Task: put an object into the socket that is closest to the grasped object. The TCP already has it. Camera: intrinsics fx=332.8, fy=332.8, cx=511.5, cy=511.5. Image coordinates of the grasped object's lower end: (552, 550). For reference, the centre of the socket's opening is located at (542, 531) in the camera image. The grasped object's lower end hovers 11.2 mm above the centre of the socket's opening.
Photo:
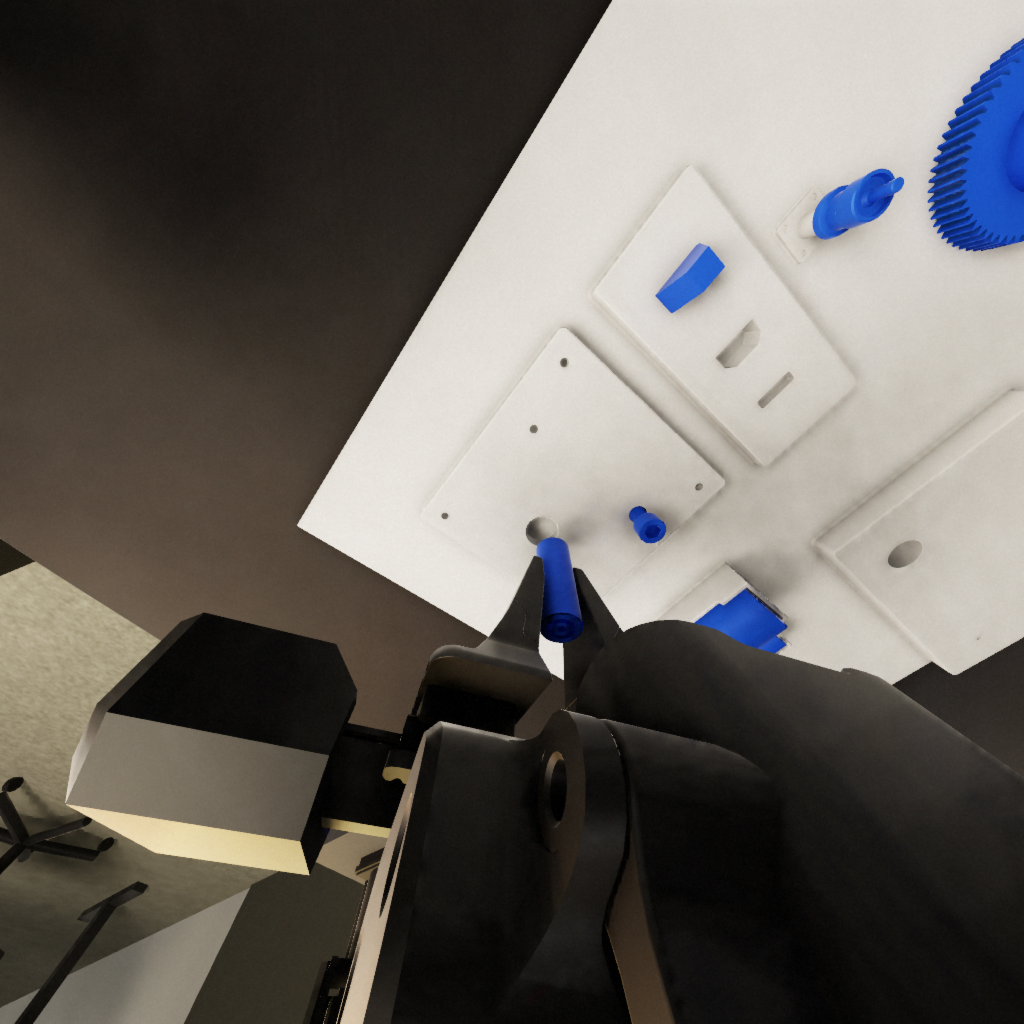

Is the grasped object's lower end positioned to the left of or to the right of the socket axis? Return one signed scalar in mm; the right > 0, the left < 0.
2.6
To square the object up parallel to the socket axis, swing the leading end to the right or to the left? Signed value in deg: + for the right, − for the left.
-5
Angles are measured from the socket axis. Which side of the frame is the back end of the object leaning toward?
Left
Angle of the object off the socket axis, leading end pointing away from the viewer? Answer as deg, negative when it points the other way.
-5
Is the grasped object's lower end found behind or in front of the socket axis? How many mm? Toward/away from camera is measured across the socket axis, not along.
5.5 mm behind
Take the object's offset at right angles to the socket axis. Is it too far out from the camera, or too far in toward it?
Too far out from the camera, 5.5 mm.
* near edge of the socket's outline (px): (538, 517)
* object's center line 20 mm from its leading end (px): (555, 577)
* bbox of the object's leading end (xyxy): [535, 536, 568, 563]
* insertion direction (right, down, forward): [-0.02, -0.40, 0.92]
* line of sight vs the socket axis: 28 degrees
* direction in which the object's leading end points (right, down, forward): [0.04, -0.50, 0.86]
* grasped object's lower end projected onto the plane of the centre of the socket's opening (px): (549, 539)
